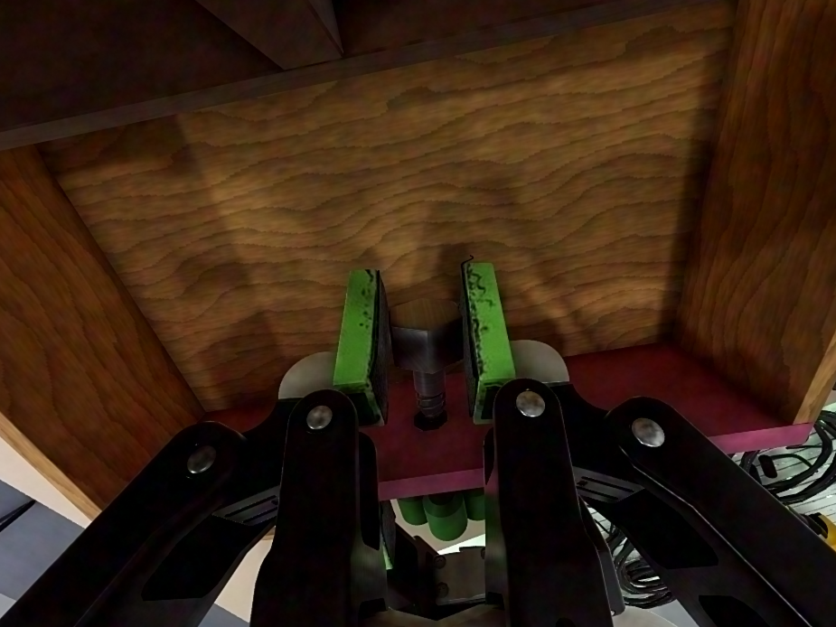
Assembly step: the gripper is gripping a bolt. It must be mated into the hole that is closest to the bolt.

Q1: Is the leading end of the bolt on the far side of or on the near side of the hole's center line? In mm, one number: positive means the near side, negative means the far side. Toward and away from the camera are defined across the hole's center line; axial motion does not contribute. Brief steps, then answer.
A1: Leading end at [432, 413], hole at [430, 416]
Gap along the axis ≈ 2.4 mm
Pushed straight in, it lands at [433, 419]
Its miss has a component of 3.2 px to the near side
Scale that way ≈ 1.98 px/mm
Offset = 3.2 / 1.98 = 1.6 mm
Answer: 1.6
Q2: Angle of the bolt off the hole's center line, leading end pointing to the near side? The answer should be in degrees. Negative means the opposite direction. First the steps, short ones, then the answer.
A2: Leading end at [432, 413]
30 mm back along its center line: [426, 333]
If it were straight, that would be at [414, 334]
The difference has a component of 1.4 px to the near side
At about 1.52 px/mm, that's 1.4 / 1.52 = 0.9 mm
Its tail end leans asin(0.9 / 30) = 2° that way, so its leading end points to the far side
Answer: -2
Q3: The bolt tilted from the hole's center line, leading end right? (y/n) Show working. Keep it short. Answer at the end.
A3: Leading end at [432, 413]
30 mm back along its center line: [426, 333]
If it were straight, that would be at [414, 334]
The difference has a component of 11.2 px right
At about 3.47 px/mm, that's 11.2 / 3.47 = 3.2 mm
Its tail end leans asin(3.2 / 30) = 6° that way, so its leading end points left
Answer: No
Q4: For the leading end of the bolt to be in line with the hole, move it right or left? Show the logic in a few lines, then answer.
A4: Leading end at [432, 413], hole at [430, 416]
Gap along the axis ≈ 2.4 mm
Pushed straight in, it lands at [433, 419]
Its miss has a component of 2.7 px right
Scale that way ≈ 2.96 px/mm
Offset = 2.7 / 2.96 = 0.9 mm
Answer: Left
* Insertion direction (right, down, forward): [0.17, 0.87, 0.47]
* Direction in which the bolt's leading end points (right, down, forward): [0.06, 0.87, 0.48]
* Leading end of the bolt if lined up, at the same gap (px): [428, 411]
